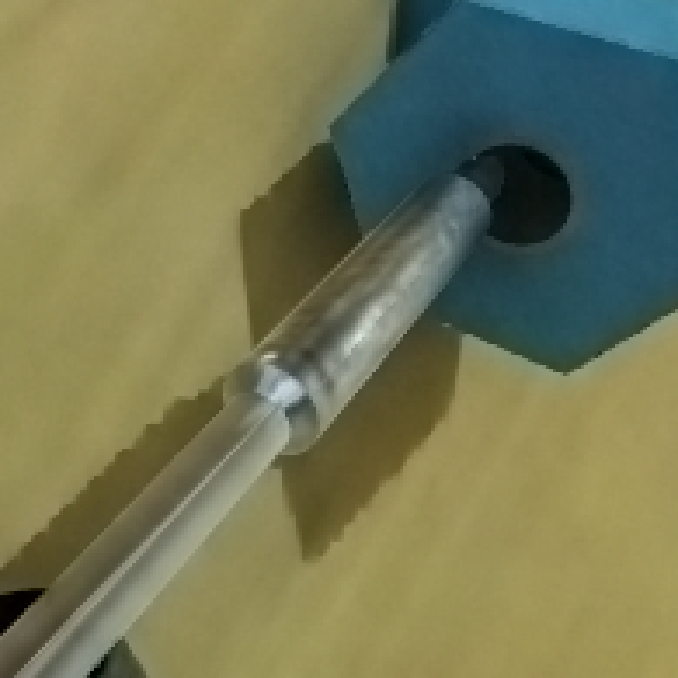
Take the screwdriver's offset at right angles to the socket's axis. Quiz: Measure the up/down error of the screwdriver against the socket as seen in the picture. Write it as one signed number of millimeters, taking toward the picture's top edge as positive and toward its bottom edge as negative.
+3.9 mm

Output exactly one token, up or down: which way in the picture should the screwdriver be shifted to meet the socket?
down

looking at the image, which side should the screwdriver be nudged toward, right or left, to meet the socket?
right

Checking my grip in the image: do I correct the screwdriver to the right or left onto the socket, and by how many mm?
Right, 3.0 mm
